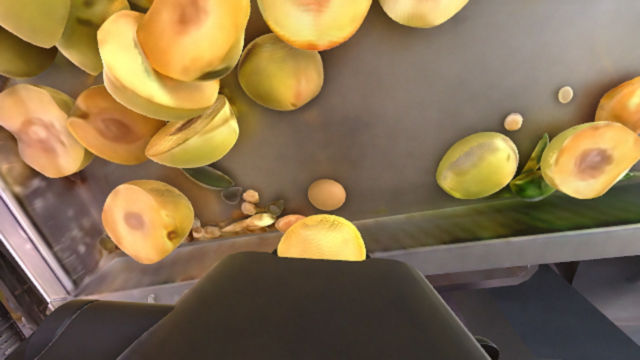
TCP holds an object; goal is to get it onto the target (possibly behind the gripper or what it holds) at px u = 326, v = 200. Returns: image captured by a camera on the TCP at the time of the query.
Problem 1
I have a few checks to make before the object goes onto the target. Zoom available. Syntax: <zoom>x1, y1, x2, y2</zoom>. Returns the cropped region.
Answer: <zoom>220, 150, 380, 310</zoom>
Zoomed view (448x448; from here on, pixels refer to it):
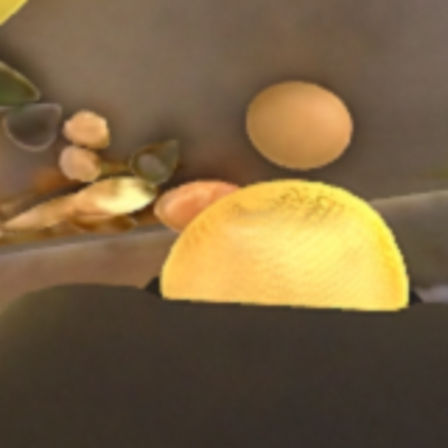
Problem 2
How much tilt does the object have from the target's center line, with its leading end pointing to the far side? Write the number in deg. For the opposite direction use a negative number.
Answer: 4
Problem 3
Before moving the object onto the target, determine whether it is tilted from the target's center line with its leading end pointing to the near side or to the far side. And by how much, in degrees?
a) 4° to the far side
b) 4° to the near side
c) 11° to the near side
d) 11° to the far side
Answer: a
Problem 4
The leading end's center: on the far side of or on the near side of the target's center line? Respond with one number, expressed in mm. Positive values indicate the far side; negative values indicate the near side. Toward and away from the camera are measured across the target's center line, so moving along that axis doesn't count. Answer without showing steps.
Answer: 9
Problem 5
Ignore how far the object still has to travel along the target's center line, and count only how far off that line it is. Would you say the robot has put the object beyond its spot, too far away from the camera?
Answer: Yes
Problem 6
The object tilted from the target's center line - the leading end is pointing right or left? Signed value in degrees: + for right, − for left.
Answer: -1
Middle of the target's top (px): (297, 141)
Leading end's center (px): (288, 304)
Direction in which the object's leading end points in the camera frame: [0.04, -0.30, 0.95]
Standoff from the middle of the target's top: 63 mm
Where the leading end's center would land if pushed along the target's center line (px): (298, 167)
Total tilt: 5°
